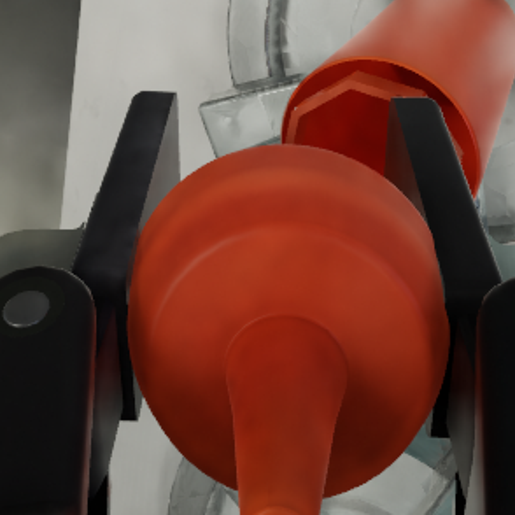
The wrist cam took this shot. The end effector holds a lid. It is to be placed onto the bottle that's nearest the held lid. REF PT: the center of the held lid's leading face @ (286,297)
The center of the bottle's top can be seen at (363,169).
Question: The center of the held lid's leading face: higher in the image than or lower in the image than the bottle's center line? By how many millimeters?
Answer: lower, 0.2 mm
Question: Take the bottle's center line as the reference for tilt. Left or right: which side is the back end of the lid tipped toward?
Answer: Right
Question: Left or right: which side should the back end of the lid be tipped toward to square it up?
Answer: Left
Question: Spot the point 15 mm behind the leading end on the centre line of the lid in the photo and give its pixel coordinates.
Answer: (289,379)
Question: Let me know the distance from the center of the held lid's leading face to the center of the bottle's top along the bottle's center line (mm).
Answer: 40.4 mm
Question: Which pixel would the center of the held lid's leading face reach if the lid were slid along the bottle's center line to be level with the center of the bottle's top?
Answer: (366,171)
